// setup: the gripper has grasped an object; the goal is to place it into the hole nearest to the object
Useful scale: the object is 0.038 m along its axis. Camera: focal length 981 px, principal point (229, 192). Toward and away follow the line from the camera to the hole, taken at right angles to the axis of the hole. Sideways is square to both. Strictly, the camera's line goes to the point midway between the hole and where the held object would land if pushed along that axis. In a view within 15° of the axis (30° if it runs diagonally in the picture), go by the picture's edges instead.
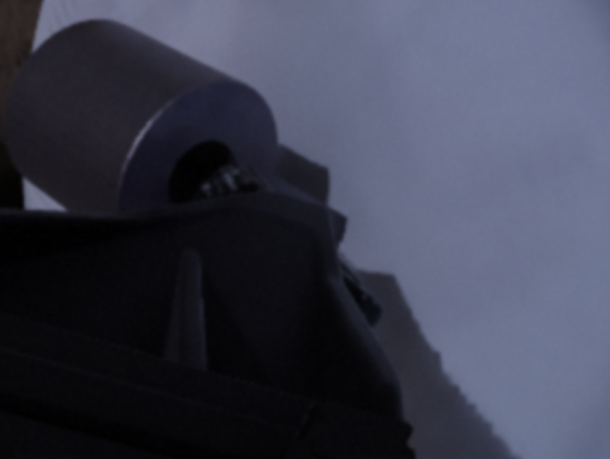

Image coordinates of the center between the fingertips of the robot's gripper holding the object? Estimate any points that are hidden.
(279, 238)
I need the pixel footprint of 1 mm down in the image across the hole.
5.2
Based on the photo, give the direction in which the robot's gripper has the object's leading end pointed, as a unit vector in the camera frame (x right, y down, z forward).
[-0.55, -0.60, 0.58]
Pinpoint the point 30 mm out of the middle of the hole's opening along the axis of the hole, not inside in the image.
(313, 247)
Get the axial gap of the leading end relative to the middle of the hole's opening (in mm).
6.1 mm
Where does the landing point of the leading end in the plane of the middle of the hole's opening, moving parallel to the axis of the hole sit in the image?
(202, 181)
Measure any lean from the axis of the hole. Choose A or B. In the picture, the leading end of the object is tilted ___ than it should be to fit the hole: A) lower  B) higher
B
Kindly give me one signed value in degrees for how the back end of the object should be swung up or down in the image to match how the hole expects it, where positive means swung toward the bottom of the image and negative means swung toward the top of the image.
-13°
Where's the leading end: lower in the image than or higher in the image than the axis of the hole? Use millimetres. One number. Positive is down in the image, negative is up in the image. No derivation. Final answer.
0.2
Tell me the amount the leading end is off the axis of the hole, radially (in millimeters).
0.2 mm
